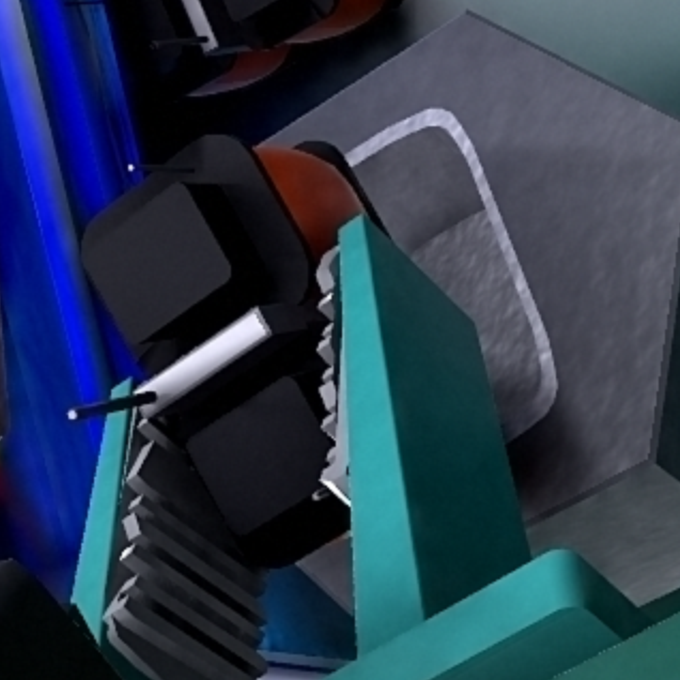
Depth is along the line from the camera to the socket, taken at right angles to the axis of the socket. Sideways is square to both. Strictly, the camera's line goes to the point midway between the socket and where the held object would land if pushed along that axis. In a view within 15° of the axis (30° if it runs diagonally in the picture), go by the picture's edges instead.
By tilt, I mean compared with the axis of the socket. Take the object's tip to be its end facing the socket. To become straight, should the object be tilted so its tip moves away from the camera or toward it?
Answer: It should be tilted so its tip moves toward the camera.

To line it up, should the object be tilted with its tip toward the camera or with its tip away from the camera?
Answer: Tilt it 21° with its tip toward the camera.

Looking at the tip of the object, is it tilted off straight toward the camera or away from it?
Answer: Away

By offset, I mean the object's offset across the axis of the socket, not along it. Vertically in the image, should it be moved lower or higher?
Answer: Higher

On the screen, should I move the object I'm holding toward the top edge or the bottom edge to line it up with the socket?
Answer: top

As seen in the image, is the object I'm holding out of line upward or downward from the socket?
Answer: downward

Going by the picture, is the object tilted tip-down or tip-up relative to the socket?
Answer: tip-up

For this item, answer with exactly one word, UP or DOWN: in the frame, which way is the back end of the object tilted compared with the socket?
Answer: DOWN

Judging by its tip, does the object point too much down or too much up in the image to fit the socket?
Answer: up
